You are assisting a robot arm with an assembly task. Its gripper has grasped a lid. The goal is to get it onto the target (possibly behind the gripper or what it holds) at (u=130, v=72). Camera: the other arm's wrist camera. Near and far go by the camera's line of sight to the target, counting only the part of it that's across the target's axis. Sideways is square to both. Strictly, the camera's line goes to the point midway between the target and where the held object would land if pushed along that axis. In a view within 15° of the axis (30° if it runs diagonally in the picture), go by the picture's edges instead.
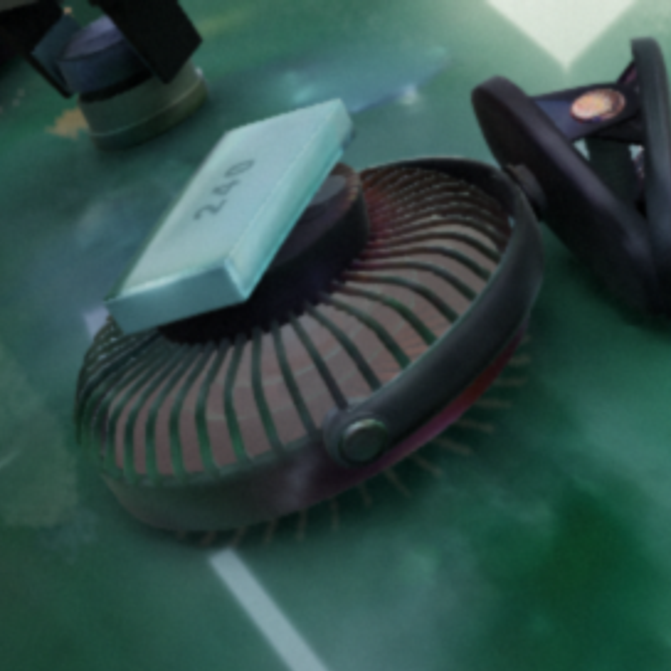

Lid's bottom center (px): [128, 57]
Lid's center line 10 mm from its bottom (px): [121, 42]
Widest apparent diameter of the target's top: 123 px
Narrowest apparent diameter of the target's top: 30 px
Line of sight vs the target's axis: 73°
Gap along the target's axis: 8.4 mm
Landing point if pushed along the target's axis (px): [134, 70]
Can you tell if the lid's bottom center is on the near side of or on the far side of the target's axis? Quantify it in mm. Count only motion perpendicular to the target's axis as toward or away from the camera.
Unclear from this view: somewhere between 1.0 mm to the near side and 19.0 mm to the far side. A closer look or another angle would help.
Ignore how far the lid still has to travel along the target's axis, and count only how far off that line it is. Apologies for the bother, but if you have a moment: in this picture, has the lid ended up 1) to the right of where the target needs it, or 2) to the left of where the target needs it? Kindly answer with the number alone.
1
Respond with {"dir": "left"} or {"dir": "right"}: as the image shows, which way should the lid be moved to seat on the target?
{"dir": "left"}
